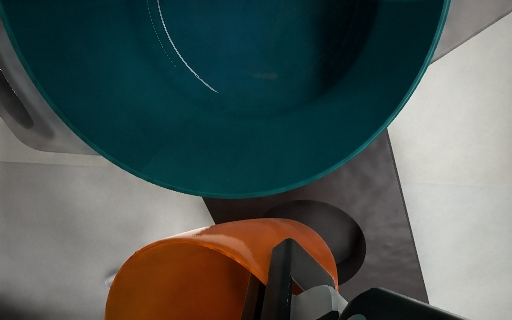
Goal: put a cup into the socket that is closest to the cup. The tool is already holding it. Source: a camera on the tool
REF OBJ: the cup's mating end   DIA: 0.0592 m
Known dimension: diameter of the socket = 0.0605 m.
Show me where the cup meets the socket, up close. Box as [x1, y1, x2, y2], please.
[150, 20, 450, 320]
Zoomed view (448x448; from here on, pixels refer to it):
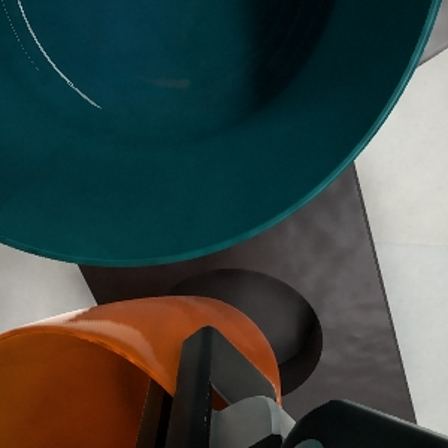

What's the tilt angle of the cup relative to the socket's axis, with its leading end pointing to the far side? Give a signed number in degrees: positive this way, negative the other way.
19

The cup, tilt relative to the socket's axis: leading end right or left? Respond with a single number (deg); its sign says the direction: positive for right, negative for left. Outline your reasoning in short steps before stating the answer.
Leading end at (204, 370)
30 mm back along its center line: (167, 409)
If it were straight, that would be at (197, 444)
The difference has a component of 32.4 px left
At about 3.5 px/mm, that's 32.4 / 3.5 = 9.3 mm
Its tail end leans asin(9.3 / 30) = 18° that way, so its leading end points right
Answer: 18

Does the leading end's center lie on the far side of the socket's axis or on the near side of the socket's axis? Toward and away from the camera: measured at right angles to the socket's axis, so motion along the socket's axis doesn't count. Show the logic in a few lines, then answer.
Leading end at (204, 370), socket at (233, 341)
Gap along the axis ≈ 11.0 mm
Pushed straight in, it lands at (206, 348)
Its miss has a component of 9.1 px to the far side
Scale that way ≈ 2.21 px/mm
Offset = 9.1 / 2.21 = 4.1 mm
Answer: far side
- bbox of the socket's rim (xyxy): [148, 268, 322, 405]
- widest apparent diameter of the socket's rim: 175 px
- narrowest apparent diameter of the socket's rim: 135 px
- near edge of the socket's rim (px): (238, 268)
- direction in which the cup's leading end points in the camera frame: [0.44, -0.09, 0.89]
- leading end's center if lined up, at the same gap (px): (232, 363)
